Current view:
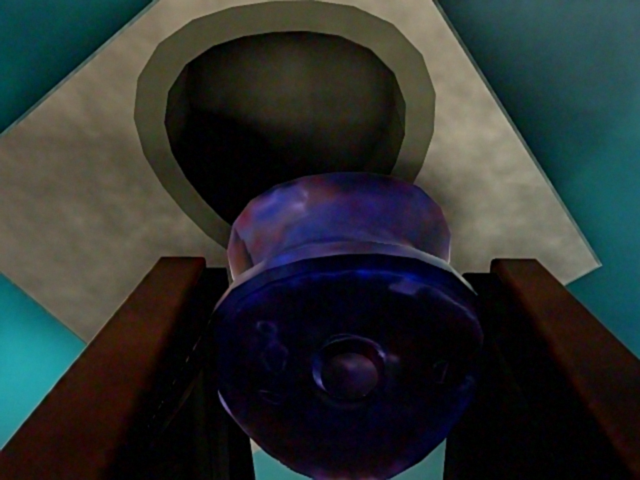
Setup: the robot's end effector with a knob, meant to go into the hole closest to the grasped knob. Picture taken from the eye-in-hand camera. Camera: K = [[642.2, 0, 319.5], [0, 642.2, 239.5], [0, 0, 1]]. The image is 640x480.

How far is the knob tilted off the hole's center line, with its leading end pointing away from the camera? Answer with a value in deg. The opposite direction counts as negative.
+7
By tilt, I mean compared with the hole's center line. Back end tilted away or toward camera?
toward
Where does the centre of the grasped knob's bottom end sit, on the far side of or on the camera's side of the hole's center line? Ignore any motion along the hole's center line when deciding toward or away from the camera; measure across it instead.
Far side
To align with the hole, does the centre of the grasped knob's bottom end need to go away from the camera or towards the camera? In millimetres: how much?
Towards, 11.7 mm
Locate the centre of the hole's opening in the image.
(287, 143)
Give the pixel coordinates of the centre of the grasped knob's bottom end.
(340, 264)
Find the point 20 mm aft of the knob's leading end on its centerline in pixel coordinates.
(348, 371)
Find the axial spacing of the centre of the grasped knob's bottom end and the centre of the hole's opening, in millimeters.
6.1 mm
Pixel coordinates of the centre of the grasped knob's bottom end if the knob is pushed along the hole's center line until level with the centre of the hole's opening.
(338, 236)
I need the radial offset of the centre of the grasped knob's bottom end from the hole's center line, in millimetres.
13.2 mm
